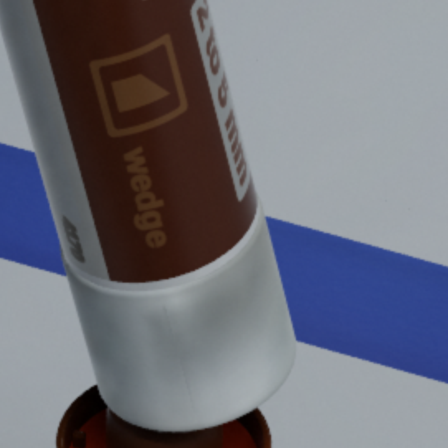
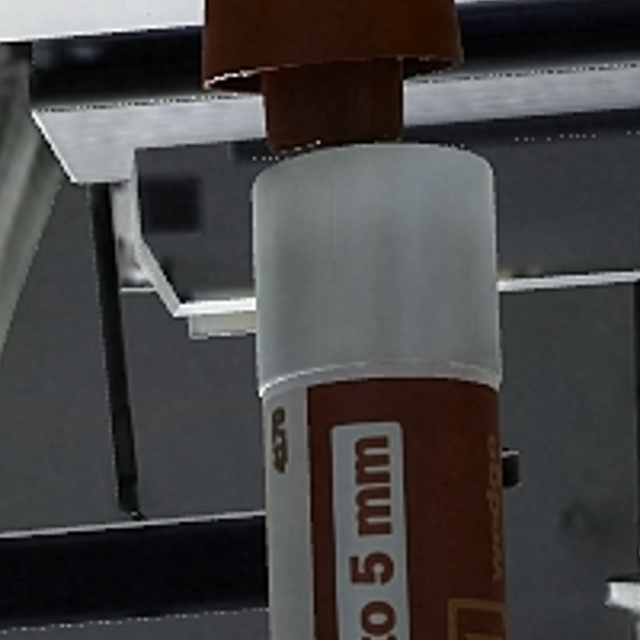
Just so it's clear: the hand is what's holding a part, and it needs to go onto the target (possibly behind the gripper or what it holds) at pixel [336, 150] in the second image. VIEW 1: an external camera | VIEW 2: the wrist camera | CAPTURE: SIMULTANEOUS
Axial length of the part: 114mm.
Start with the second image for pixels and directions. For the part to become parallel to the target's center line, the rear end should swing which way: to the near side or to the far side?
far side
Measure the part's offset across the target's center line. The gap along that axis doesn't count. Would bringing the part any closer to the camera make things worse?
No
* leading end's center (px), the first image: (197, 366)
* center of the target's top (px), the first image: (165, 396)
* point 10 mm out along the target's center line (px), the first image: (167, 311)
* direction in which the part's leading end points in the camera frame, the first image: [0.16, 0.76, 0.63]
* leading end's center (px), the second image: (371, 178)
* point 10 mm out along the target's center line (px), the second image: (343, 287)
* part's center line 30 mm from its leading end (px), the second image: (386, 577)
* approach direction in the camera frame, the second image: [-0.07, -0.99, -0.13]
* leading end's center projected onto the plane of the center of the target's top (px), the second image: (369, 150)
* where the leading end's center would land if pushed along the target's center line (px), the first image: (197, 383)
